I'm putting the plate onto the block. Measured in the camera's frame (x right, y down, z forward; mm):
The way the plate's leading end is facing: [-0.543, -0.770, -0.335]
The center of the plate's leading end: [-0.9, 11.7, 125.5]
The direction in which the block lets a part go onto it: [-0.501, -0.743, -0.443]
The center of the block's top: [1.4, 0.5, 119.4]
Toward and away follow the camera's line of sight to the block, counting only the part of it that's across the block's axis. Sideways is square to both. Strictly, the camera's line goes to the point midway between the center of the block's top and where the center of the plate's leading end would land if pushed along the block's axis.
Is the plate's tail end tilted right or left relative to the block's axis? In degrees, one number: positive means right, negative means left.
1
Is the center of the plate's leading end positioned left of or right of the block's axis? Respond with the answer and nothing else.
Left
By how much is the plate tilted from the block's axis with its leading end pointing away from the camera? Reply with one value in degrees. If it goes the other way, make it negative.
7
